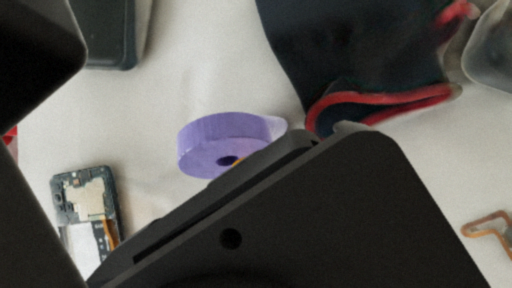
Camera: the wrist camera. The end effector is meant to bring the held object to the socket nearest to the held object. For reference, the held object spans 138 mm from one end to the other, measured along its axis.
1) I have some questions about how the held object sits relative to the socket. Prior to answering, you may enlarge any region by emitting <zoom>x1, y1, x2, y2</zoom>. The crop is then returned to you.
<zoom>190, 100, 290, 200</zoom>
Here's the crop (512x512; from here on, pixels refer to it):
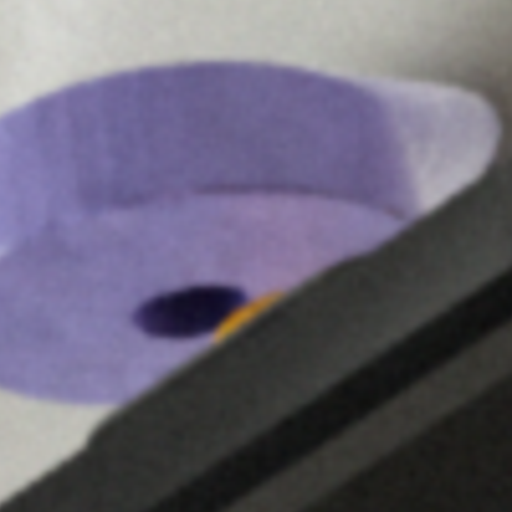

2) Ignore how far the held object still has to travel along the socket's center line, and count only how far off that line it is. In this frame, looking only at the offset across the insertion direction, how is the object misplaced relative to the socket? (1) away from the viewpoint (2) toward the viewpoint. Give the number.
2

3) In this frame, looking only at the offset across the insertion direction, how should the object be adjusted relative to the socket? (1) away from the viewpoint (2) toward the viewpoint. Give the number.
1

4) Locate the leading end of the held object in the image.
(257, 315)

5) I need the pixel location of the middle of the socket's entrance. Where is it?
(193, 313)

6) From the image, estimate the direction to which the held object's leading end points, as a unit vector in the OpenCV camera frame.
[-0.44, -0.80, 0.41]

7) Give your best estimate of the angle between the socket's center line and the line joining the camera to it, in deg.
66

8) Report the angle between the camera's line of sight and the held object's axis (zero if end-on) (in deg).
67

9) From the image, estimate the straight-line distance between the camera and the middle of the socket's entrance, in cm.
16.7 cm

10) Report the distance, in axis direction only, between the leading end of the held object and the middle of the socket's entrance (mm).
3.0

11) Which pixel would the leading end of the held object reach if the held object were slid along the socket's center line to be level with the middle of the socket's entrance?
(253, 290)
